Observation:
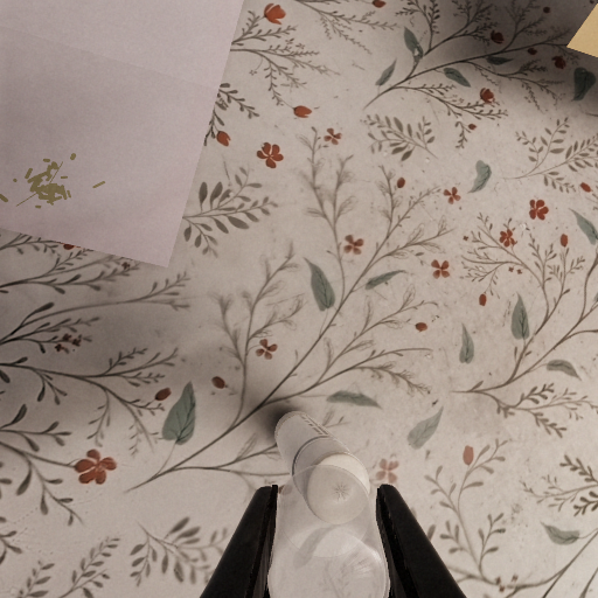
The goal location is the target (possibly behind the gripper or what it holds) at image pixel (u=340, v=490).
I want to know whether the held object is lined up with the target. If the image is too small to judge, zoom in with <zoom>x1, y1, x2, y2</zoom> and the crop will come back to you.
<zoom>210, 368, 440, 598</zoom>
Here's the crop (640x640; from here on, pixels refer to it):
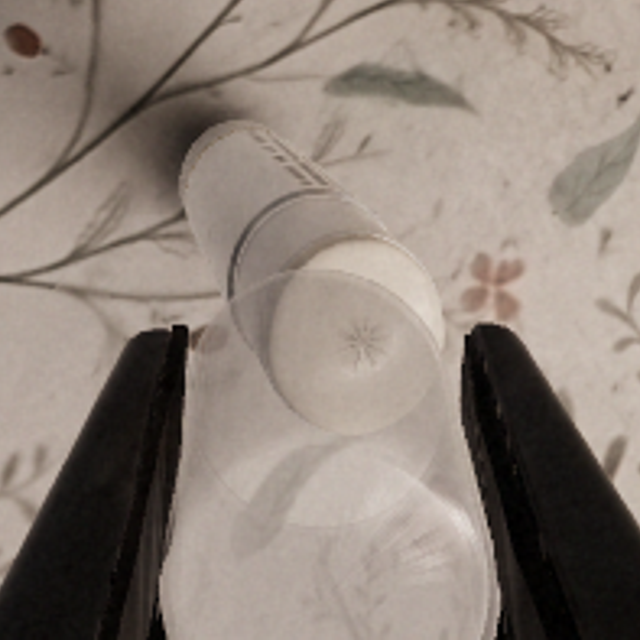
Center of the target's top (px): (361, 341)
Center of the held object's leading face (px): (318, 400)
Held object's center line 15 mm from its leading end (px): (324, 506)
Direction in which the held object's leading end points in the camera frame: [0.04, 0.00, 1.00]
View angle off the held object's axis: 30°
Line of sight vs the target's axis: 25°

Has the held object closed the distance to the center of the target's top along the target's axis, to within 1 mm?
No
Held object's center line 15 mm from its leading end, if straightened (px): (361, 476)
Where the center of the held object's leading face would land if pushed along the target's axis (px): (275, 324)

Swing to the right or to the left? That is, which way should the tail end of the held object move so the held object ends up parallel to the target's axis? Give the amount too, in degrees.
12° right

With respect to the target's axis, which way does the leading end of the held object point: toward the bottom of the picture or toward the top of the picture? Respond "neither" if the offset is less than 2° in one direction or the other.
Up

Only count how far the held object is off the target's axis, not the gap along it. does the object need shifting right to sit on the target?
yes

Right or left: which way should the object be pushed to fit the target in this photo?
It should be pushed to the right.

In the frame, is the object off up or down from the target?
up

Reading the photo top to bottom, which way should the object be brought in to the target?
Toward the bottom
